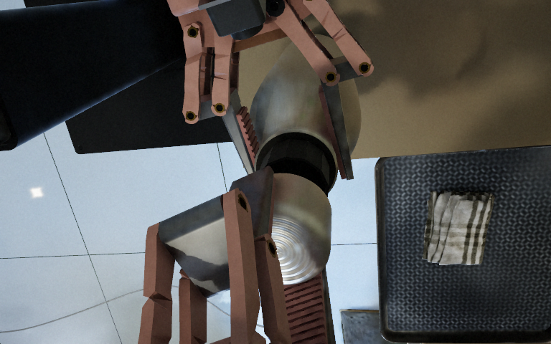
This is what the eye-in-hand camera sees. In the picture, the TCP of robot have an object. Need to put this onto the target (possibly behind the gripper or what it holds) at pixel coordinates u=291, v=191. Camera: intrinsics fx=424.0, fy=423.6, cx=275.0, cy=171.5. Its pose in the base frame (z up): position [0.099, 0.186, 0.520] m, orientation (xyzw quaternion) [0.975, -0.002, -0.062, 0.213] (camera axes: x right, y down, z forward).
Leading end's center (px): [287, 210]
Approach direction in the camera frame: [0.12, -0.42, 0.90]
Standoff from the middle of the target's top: 17.6 mm
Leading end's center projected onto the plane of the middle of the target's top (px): [290, 193]
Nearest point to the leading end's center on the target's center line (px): [288, 207]
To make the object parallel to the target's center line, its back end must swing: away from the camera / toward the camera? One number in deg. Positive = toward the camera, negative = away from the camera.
+9
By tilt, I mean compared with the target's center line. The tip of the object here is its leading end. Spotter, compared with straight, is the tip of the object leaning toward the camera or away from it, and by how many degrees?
Toward the camera, 9°
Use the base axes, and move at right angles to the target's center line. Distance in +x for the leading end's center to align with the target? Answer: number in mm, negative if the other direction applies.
+0.7
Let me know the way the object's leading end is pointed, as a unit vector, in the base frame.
[0.08, 0.14, -0.99]
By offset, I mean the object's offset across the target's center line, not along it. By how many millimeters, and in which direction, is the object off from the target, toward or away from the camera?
1.8 mm away from the camera
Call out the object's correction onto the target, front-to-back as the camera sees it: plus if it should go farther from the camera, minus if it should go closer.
-1.8 mm
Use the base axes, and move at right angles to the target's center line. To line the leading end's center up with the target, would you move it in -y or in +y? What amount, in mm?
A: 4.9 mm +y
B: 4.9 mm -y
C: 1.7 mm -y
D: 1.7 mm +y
D
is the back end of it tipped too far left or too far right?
left
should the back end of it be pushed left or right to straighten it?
right
